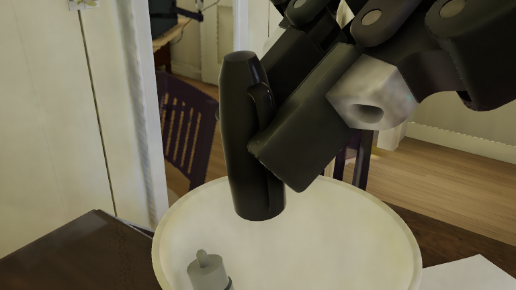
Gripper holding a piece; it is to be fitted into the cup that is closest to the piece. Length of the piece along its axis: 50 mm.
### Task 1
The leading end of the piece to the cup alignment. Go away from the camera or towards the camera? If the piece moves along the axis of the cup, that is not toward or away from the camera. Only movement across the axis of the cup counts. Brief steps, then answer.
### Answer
Bottom at (260, 203), cup at (283, 232)
Gap along the axis ≈ 15.4 mm
Pushed straight in, it lands at (259, 241)
Its miss has a component of 9.3 px towards the camera
Scale that way ≈ 1.88 px/mm
Offset = 9.3 / 1.88 = 4.9 mm
Final answer: away
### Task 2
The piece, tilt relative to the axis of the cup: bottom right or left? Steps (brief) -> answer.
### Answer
Bottom at (260, 203)
30 mm back along its center line: (248, 120)
If it were straight, that would be at (260, 116)
The difference has a component of 11.6 px left
At about 3.5 px/mm, that's 11.6 / 3.5 = 3.3 mm
Its tail end leans asin(3.3 / 30) = 6° that way, so its bottom points right
Final answer: right
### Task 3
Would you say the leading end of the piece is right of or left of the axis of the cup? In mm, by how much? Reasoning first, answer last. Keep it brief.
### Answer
Bottom at (260, 203), cup at (283, 232)
Gap along the axis ≈ 15.4 mm
Pushed straight in, it lands at (259, 241)
Its miss has a component of 23.7 px left
Scale that way ≈ 2.92 px/mm
Offset = 23.7 / 2.92 = 8.1 mm
Final answer: 8.1 mm left
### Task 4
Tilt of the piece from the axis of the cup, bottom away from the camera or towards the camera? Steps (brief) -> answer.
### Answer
If it were straight, the piece would be seen about 56° from end-on
It's seen about 51° from end-on
Its tail end leans 56 - 51 = 5° towards the camera, so its bottom points away from the camera
Final answer: away
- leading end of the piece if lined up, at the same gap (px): (285, 195)
